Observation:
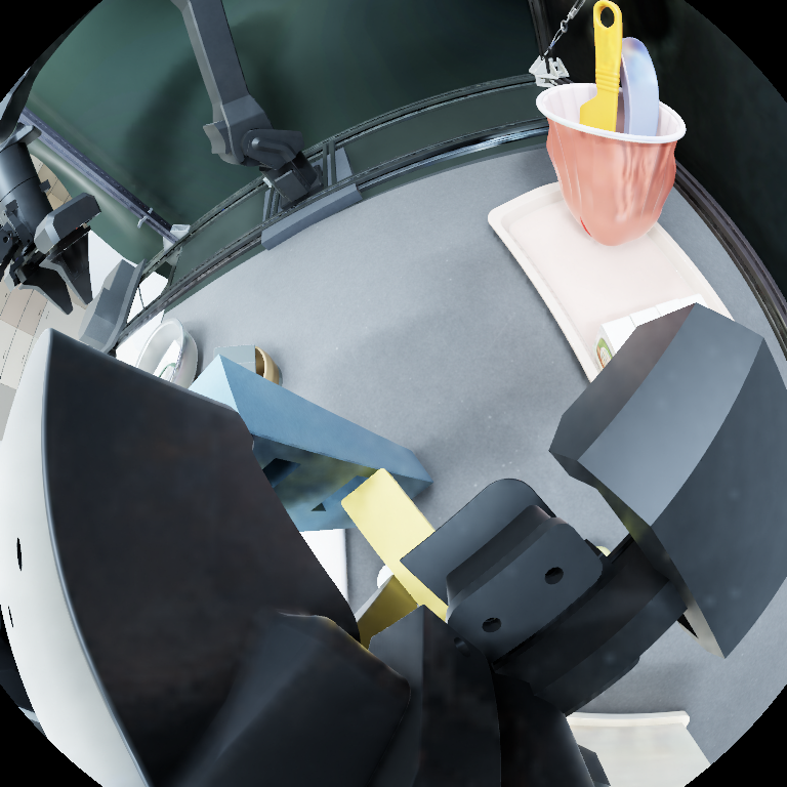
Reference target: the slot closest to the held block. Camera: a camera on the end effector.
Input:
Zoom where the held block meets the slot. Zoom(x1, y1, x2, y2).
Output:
zoom(260, 400, 450, 590)
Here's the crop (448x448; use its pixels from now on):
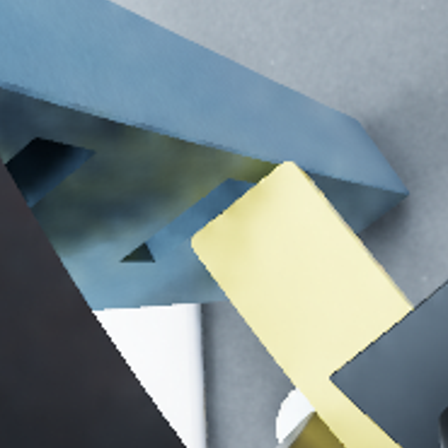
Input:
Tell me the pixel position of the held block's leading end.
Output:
[245, 202]
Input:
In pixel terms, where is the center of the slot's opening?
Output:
[189, 223]
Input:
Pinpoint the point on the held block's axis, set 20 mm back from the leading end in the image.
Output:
[308, 284]
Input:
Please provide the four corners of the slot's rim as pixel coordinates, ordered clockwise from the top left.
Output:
[118, 261], [227, 178], [259, 184], [155, 262]
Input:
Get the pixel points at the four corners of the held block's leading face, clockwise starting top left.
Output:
[186, 238], [289, 157], [300, 166], [203, 243]
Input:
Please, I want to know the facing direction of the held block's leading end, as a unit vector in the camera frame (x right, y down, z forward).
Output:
[-0.60, -0.68, 0.42]
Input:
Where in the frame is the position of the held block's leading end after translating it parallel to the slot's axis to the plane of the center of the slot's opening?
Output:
[241, 195]
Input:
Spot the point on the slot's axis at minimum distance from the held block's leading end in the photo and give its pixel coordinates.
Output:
[193, 229]
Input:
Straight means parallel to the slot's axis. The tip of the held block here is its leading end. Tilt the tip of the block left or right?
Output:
Right
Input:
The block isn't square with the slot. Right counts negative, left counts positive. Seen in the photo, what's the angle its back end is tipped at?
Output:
-5°
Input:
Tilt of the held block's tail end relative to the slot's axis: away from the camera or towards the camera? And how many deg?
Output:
2 deg away
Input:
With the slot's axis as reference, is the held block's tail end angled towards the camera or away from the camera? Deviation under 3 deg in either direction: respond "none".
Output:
none
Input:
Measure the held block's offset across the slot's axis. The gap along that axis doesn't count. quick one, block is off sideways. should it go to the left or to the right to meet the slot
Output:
to the left
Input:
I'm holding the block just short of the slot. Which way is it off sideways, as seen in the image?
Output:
Right.
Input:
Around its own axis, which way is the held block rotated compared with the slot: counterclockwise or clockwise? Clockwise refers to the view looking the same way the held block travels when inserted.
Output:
Clockwise
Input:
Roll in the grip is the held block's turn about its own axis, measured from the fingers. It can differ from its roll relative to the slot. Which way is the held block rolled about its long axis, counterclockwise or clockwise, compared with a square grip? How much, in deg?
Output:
9 deg clockwise
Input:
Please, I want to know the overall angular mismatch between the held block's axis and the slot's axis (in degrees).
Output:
5
